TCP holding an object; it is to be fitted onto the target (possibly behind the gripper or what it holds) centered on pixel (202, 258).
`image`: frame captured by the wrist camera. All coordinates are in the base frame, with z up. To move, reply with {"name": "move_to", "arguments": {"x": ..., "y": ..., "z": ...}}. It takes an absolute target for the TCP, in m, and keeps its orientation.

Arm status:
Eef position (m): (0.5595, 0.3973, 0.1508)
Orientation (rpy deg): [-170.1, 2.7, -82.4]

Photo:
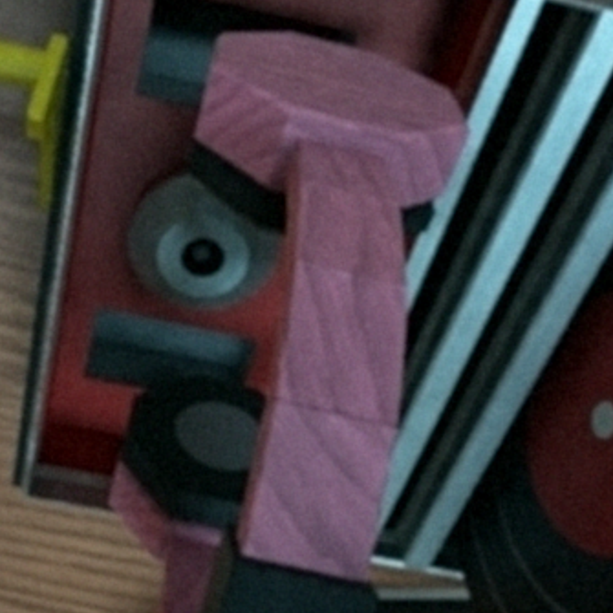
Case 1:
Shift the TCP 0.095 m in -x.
{"name": "move_to", "arguments": {"x": 0.4645, "y": 0.3973, "z": 0.1508}}
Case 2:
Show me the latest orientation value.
[-170.1, 2.7, -82.4]
